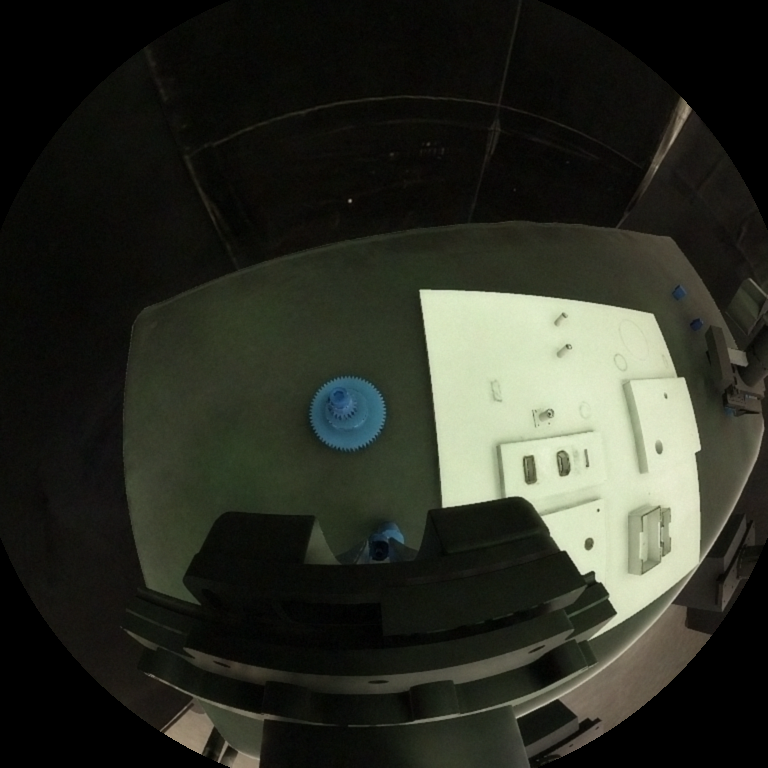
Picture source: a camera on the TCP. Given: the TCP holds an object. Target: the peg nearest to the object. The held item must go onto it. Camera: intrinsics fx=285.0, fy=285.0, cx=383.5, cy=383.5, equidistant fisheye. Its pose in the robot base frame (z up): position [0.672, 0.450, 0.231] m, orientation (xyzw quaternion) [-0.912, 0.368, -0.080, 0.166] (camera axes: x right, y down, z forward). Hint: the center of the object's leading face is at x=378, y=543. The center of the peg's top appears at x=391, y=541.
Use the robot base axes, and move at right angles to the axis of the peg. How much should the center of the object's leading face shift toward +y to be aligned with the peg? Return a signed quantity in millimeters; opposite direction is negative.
-5.0
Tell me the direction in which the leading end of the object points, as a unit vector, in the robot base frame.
[0.05, 0.06, -1.00]
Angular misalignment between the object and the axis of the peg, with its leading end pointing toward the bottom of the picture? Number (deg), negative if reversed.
-5
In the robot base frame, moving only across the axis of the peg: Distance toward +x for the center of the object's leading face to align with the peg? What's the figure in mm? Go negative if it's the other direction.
5.8
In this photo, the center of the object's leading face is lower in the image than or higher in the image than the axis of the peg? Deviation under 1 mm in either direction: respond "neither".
neither
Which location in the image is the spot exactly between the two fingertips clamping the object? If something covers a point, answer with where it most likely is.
x=377, y=544
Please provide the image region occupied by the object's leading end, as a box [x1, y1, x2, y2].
[366, 532, 390, 554]
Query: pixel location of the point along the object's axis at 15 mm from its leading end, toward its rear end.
x=378, y=550
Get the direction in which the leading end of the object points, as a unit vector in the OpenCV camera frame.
[-0.03, 0.28, 0.96]
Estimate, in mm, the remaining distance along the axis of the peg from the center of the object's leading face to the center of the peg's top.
Can't tell exactly when looking along the axis: about 0 to 8 mm. A look from the side would settle it.
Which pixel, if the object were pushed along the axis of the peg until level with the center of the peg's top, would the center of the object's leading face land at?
x=378, y=542
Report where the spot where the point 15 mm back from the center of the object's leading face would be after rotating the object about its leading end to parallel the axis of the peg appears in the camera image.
x=378, y=548
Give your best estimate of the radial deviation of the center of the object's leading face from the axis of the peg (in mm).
7.7 mm
